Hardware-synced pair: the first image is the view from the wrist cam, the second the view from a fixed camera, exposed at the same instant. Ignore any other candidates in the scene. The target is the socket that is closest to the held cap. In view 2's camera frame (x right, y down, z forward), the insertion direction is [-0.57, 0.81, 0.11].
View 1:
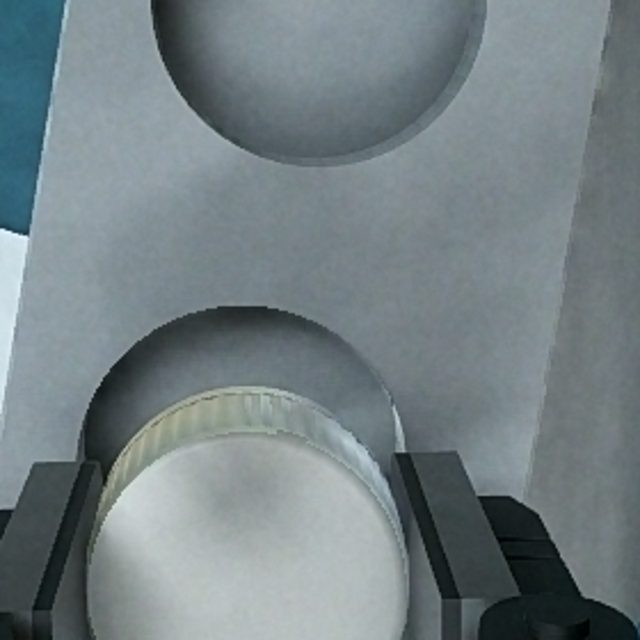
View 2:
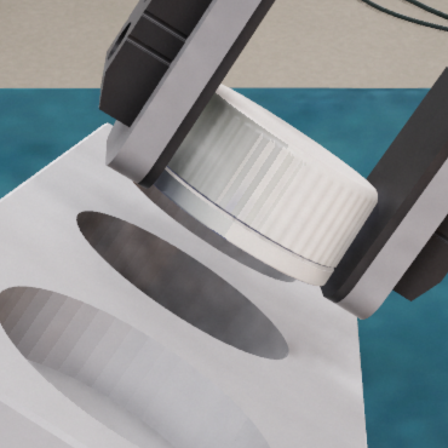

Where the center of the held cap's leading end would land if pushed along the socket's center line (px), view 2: [188, 291]
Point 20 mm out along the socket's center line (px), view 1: [243, 532]
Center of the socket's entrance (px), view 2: [184, 283]
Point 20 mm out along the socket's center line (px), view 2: [257, 177]

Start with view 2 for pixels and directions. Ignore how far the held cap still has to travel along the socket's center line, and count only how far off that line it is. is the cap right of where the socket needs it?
yes

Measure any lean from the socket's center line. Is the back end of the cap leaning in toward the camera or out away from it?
away

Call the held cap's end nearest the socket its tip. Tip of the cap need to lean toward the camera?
No
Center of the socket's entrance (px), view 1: [241, 468]
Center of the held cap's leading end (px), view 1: [246, 535]
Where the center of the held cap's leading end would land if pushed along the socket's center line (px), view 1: [245, 496]
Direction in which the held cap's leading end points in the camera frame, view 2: [-0.56, 0.83, 0.08]

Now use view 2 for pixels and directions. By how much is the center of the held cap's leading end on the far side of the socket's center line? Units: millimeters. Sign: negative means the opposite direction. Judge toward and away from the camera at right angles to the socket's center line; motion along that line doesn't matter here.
-3.1
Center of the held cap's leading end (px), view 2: [233, 225]
